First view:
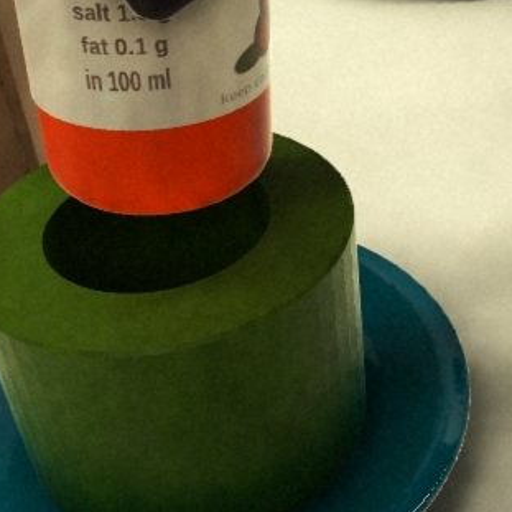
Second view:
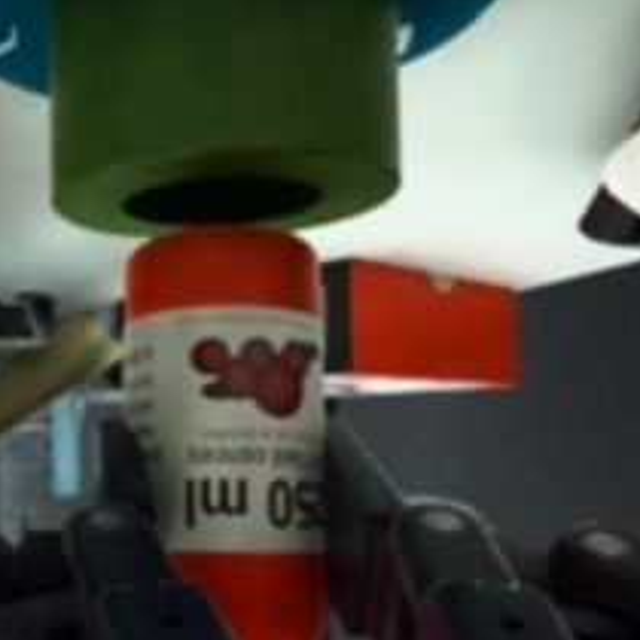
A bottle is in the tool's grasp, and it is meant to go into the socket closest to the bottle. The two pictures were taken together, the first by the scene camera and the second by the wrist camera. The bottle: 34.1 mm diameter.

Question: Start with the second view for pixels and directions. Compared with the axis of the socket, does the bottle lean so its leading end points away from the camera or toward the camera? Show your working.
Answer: If it were straight, the bottle would be seen about 78° from end-on
It's seen about 73° from end-on
Its tail end leans 78 - 73 = 5° toward the camera, so its leading end points away from the camera
Answer: Away
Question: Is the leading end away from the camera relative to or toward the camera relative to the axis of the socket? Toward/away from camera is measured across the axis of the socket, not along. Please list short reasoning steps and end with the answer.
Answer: The second view: leading end at (220,248), socket at (220,203)
The first view: leading end at (161,166), socket at (156,220)
Let g be the gap along the axis, d the offset away from the second view's camera, and s the offset to the right in the second view
s ≈ -0.1 mm
In the second view it looks 7.8 mm out along the axis: 0.97 g + 0.24 d = 7.8
In the first view it looks 2.4 mm across the axis (right is positive): -0.97 d + 0.25 s = 2.4
Solving: g = 8.7 mm, d = -2.5 mm
Answer: Toward
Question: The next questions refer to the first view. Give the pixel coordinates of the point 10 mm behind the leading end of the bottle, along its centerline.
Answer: (154,105)
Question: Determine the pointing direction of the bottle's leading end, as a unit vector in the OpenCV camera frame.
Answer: [0.04, 0.81, 0.58]
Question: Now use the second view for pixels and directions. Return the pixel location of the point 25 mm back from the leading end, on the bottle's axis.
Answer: (221,387)
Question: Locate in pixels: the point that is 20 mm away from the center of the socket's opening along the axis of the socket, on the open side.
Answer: (222,314)
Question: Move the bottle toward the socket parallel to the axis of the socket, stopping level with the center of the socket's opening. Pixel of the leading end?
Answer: (219,200)
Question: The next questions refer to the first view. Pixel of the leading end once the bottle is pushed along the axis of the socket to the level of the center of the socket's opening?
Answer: (170,214)
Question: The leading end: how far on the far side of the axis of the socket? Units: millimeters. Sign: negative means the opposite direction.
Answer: 0.8
